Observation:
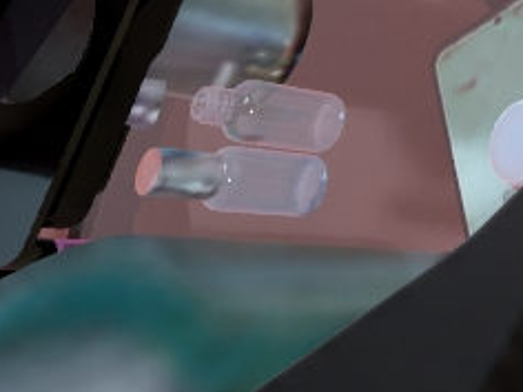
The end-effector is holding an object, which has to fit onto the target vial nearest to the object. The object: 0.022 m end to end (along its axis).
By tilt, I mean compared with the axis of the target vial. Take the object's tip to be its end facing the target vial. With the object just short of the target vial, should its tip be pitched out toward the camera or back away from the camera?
Back away from the camera
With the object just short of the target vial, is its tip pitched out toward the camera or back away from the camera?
Out toward the camera
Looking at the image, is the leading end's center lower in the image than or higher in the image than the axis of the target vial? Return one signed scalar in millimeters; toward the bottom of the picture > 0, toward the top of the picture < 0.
2.8
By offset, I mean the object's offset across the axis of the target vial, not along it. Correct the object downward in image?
No
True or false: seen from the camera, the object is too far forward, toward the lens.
True
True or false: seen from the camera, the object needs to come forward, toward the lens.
False
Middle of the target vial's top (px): [200, 103]
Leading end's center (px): [158, 105]
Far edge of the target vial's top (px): [192, 102]
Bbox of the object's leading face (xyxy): [150, 81, 166, 129]
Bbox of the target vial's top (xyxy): [190, 86, 210, 120]
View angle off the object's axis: 85 deg
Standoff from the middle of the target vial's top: 16.9 mm
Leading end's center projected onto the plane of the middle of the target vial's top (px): [206, 112]
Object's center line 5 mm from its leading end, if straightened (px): [143, 102]
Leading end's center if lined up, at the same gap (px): [152, 95]
